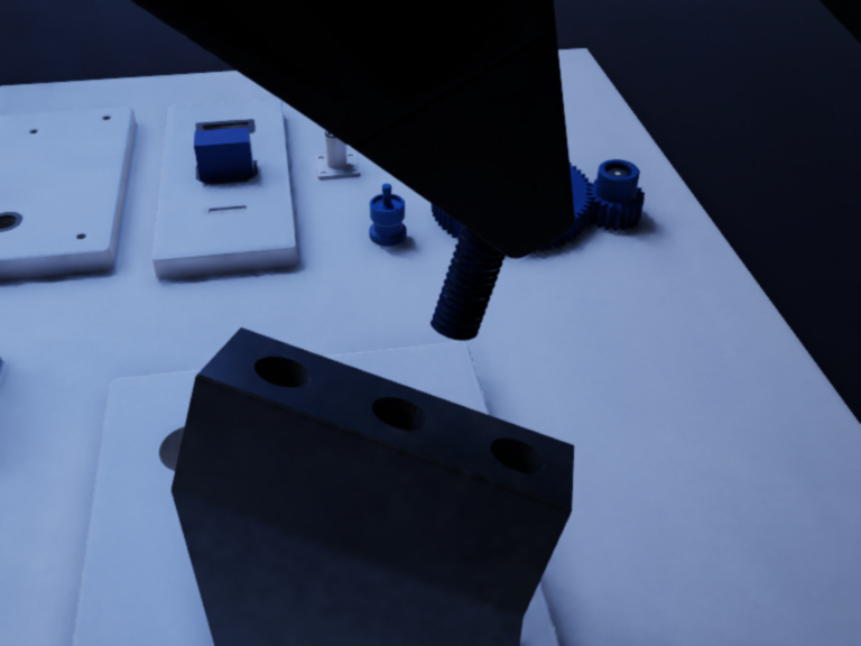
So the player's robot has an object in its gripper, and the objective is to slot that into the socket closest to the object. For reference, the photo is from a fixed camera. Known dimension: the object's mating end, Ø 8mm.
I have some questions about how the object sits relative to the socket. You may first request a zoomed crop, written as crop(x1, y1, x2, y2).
crop(260, 200, 560, 500)
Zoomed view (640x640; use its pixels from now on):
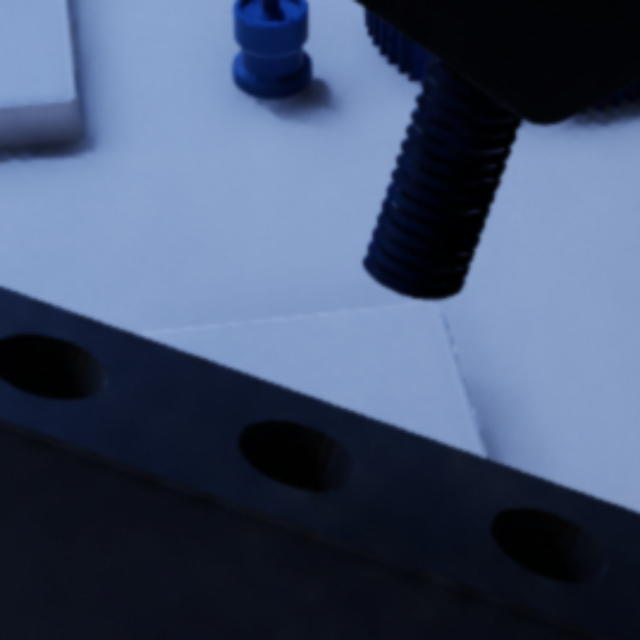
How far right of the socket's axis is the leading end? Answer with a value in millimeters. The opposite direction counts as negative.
4
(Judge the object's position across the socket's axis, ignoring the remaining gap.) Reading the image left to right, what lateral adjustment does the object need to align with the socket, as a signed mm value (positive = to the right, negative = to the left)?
-4 mm
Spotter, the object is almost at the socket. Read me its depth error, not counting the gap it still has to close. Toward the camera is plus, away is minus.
+1 mm
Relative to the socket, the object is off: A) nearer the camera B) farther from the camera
A
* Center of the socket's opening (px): (297, 455)
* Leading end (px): (413, 274)
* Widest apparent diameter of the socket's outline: 123 px
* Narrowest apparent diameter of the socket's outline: 62 px
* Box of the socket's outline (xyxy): [238, 420, 356, 491]
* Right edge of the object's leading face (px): (462, 291)
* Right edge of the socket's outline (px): (355, 475)
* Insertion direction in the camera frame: [-0.29, 0.86, 0.41]
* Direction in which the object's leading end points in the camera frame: [-0.28, 0.85, 0.45]
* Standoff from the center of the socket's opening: 19 mm
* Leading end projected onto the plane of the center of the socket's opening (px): (341, 478)
